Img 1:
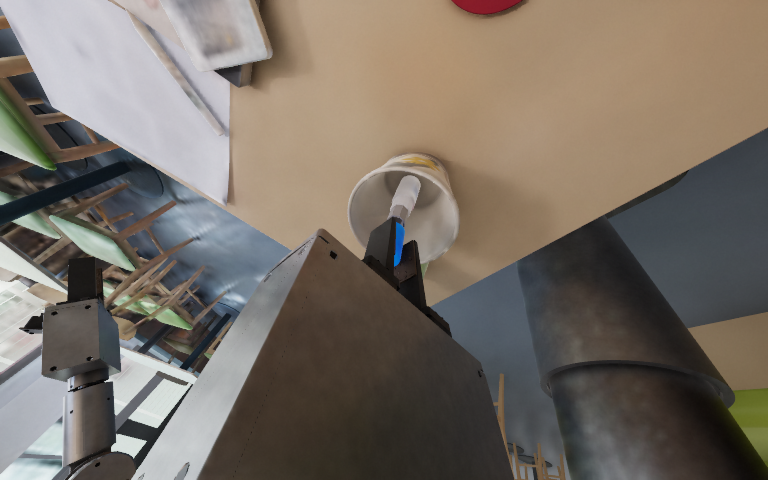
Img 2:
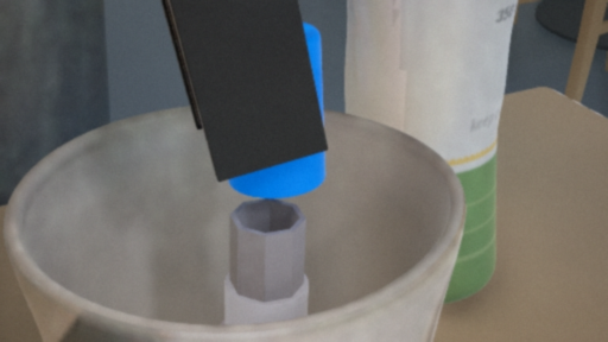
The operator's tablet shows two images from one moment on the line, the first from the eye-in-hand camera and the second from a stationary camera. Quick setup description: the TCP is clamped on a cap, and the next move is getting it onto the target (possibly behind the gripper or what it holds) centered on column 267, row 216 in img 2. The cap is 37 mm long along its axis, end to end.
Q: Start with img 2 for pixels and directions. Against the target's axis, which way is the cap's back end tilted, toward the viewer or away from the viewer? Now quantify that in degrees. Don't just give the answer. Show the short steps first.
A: Leading end at x=276, y=177
10 mm back along its center line: x=274, y=140
If it were straight, that would be at x=277, y=141
The difference has a component of 0.9 px away from the viewer
At about 1.8 px/mm, that's 0.9 / 1.8 = 0.5 mm
Its back end leans asin(0.5 / 10) = 3° that way, so its leading end points toward the viewer
=> Away, 3 deg
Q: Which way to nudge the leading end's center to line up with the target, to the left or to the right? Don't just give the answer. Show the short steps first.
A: Leading end at x=276, y=177, target at x=267, y=216
Gap along the axis ≈ 9.6 mm
Pushed straight on, it lands at x=276, y=211
Its miss has a component of 8.2 px to the right
Scale that way ≈ 4.01 px/mm
Offset = 8.2 / 4.01 = 2.0 mm
=> Left
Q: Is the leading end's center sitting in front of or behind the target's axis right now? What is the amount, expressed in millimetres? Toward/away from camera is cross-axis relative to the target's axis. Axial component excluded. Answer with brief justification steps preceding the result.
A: Img 2: leading end at x=276, y=177, target at x=267, y=216
Img 1: leading end at x=392, y=231, target at x=395, y=222
Let g be the gap along the axis, d the offset away from img 2's camera, and s the offset to the right in img 2
s ≈ 2.0 mm
In img 2 it looks 9.5 mm out along the axis: 0.87 g + 0.5 d = 9.5
In img 1 it looks 0.2 mm across the axis (right is positive): 0.69 d - 0.73 s = 0.2
Solving: g = 9.5 mm, d = 2.4 mm
=> Behind, 2.4 mm
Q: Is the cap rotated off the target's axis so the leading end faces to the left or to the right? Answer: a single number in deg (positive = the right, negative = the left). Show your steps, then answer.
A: Leading end at x=276, y=177
10 mm back along its center line: x=274, y=140
If it were straight, that would be at x=277, y=141
The difference has a component of 2.9 px to the left
At about 4.13 px/mm, that's 2.9 / 4.13 = 0.7 mm
Its back end leans asin(0.7 / 10) = 4° that way, so its leading end points to the right
=> 4
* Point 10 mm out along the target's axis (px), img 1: x=393, y=229
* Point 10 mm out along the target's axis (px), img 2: x=268, y=180
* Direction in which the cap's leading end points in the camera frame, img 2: [0.04, 0.91, 0.42]
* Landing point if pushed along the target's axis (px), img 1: x=395, y=225
